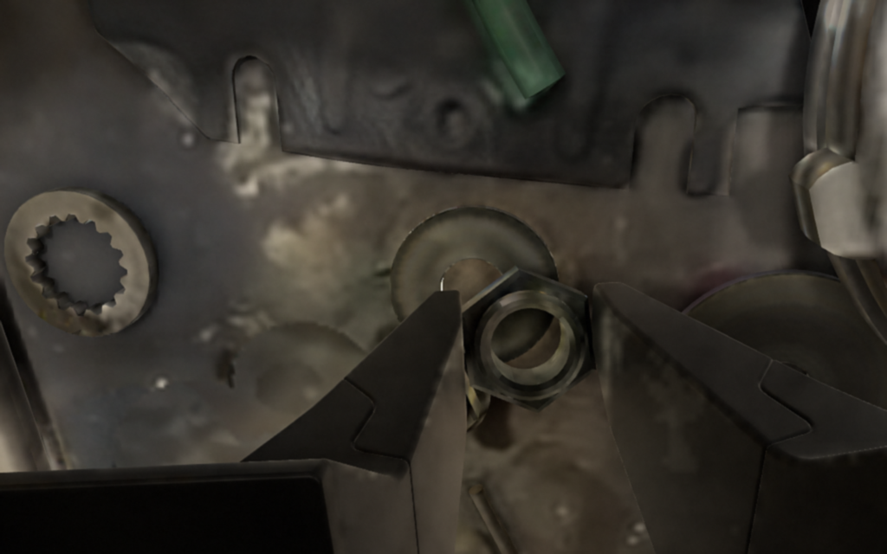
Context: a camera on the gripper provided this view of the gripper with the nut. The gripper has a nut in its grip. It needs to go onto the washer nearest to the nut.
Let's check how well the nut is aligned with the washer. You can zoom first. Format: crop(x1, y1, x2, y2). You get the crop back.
crop(280, 50, 770, 540)
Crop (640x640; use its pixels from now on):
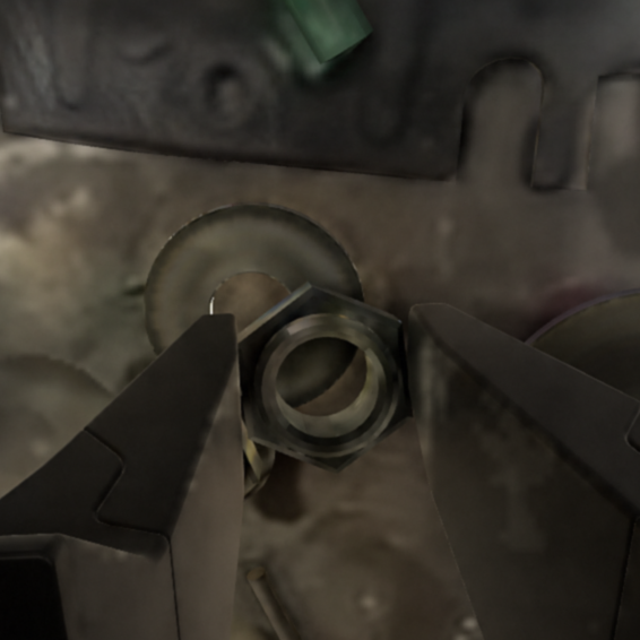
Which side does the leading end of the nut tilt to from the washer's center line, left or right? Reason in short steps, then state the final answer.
Leading end at (319, 370)
10 mm back along its center line: (326, 388)
If it were straight, that would be at (318, 404)
The difference has a component of 6.2 px right
At about 8.67 px/mm, that's 6.2 / 8.67 = 0.7 mm
Its back end leans asin(0.7 / 10) = 4° that way, so its leading end points left
Answer: left
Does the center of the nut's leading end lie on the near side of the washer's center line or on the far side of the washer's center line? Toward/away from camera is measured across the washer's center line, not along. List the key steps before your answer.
Leading end at (319, 370), washer at (252, 314)
Gap along the axis ≈ 5.3 mm
Pushed straight on, it lands at (320, 354)
Its miss has a component of 30.8 px to the far side
Scale that way ≈ 7.1 px/mm
Offset = 30.8 / 7.1 = 4.3 mm
Answer: far side
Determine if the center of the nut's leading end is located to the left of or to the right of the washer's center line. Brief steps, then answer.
Leading end at (319, 370), washer at (252, 314)
Gap along the axis ≈ 5.3 mm
Pushed straight on, it lands at (320, 354)
Its miss has a component of 72.5 px right
Scale that way ≈ 7.64 px/mm
Offset = 72.5 / 7.64 = 9.5 mm
Answer: right
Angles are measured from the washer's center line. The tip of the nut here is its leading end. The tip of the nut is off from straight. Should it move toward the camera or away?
toward
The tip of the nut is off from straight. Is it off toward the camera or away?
away
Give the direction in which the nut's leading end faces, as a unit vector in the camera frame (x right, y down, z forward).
[0.03, -0.13, 0.99]
